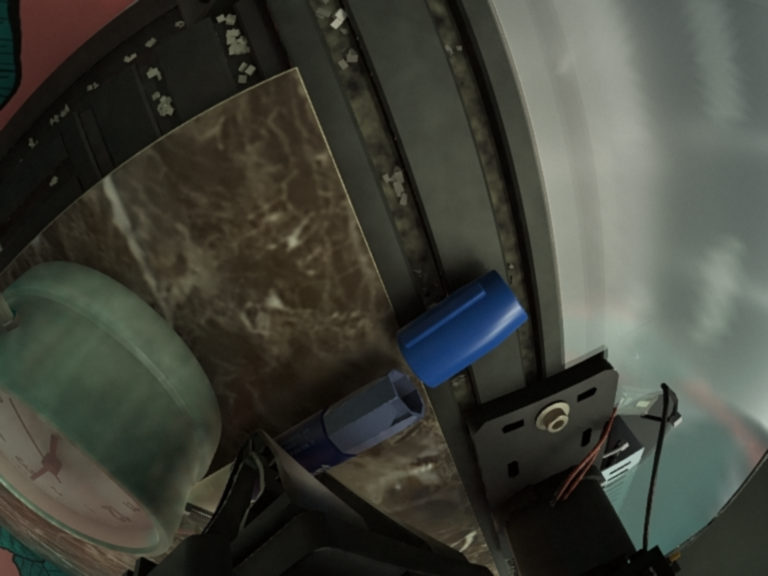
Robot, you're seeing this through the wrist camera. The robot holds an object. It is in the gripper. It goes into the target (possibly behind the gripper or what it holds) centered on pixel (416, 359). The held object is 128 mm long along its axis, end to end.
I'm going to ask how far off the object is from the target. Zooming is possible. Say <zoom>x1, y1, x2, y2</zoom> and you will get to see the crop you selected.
<zoom>250, 250, 530, 530</zoom>
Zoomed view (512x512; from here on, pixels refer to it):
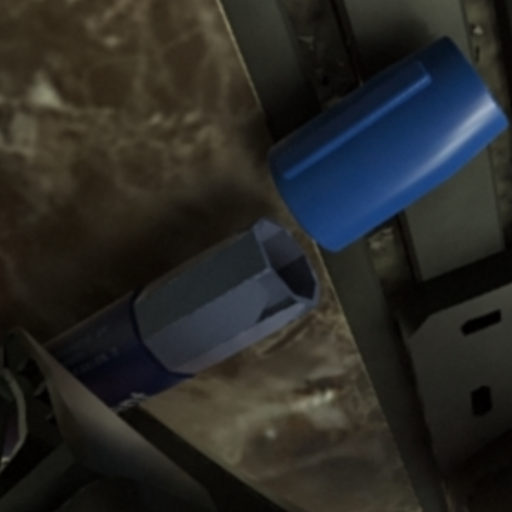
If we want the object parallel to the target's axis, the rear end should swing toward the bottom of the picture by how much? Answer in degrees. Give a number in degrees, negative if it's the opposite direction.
0
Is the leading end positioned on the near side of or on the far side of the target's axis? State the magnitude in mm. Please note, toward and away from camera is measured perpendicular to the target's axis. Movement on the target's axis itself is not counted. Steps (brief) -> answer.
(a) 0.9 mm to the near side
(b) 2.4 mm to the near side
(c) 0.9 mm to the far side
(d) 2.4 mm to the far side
Leading end at (288, 259), target at (303, 199)
Gap along the axis ≈ 7.2 mm
Pushed straight in, it lands at (323, 237)
Its miss has a component of 4.1 px to the near side
Scale that way ≈ 1.68 px/mm
Offset = 4.1 / 1.68 = 2.4 mm
So: b
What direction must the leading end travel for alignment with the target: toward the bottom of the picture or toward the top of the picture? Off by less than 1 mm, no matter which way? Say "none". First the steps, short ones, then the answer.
Leading end at (288, 259), target at (303, 199)
Gap along the axis ≈ 7.2 mm
Pushed straight in, it lands at (323, 237)
Its miss has a component of 42.8 px toward the bottom of the picture
Scale that way ≈ 5.99 px/mm
Offset = 42.8 / 5.99 = 7.1 mm
So: up
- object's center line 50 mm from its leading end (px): (89, 373)
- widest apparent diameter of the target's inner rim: 112 px
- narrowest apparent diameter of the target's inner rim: 31 px
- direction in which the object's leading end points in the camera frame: [0.77, -0.58, -0.26]
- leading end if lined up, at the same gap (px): (269, 221)
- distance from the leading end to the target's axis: 7.6 mm
